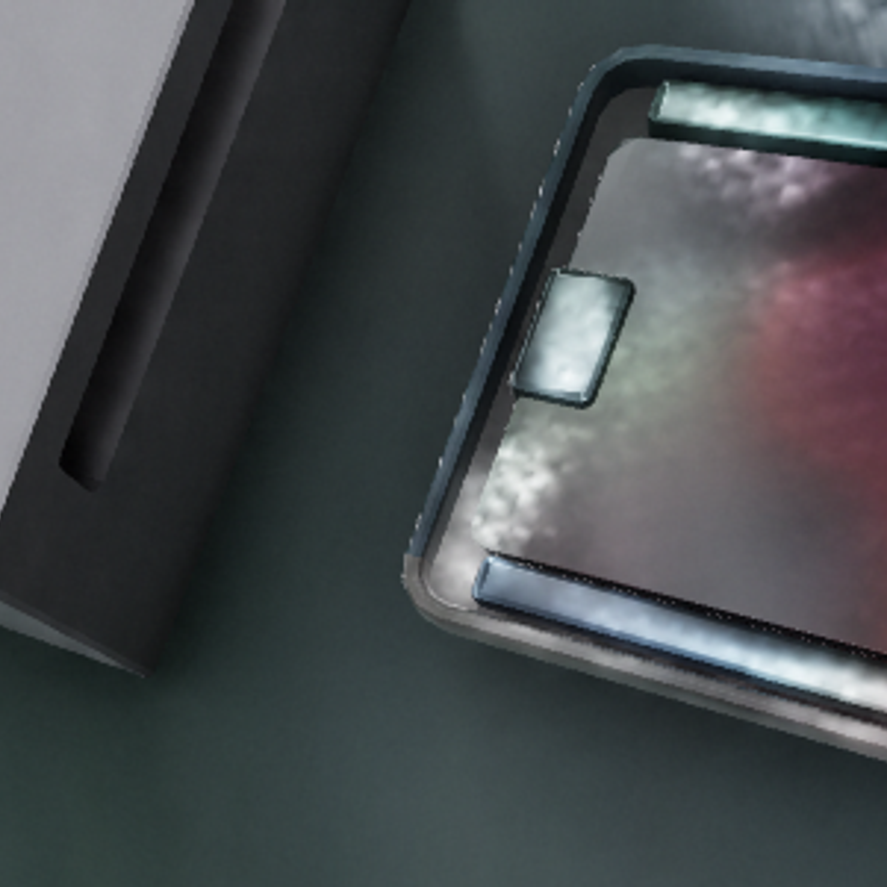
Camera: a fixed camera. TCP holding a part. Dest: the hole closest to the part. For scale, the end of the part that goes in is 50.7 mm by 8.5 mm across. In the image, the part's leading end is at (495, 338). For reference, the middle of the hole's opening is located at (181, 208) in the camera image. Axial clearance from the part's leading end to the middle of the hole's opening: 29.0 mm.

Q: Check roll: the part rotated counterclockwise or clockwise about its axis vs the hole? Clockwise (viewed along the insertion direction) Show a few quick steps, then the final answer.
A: Across its leading end, its midline runs from (399, 598) to (592, 75)
Matched to the hole, that would run from (397, 596) to (593, 79)
So it's rolled about 2° counterclockwise
So: Counterclockwise
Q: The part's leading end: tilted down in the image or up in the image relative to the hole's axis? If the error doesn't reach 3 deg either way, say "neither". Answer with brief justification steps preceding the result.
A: Leading end at (495, 338)
20 mm back along its center line: (742, 389)
If it were straight, that would be at (741, 392)
The difference has a component of 3.8 px up in the image
At about 13.13 px/mm, that's 3.8 / 13.13 = 0.3 mm
Its rear end leans asin(0.3 / 20) = 1° that way, so its leading end points down in the image
So: neither
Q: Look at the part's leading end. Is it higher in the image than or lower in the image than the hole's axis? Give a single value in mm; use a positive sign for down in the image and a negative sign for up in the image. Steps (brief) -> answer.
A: Leading end at (495, 338), hole at (181, 208)
Gap along the axis ≈ 29.0 mm
Pushed straight in, it lands at (191, 272)
Its miss has a component of 59.7 px down in the image
Scale that way ≈ 11.35 px/mm
Offset = 59.7 / 11.35 = 5.3 mm
So: 5.3
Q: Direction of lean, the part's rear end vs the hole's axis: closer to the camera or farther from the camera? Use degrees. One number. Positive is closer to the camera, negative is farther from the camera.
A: 1
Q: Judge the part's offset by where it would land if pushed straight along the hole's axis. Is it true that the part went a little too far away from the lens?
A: Yes
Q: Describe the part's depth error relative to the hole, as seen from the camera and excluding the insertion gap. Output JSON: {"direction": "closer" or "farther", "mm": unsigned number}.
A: {"direction": "farther", "mm": 5.9}
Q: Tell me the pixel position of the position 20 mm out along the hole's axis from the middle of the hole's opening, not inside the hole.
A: (394, 251)
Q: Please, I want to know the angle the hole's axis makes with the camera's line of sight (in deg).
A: 67 deg
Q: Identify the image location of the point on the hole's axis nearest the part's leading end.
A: (500, 272)
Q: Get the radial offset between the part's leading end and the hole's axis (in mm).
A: 7.9 mm
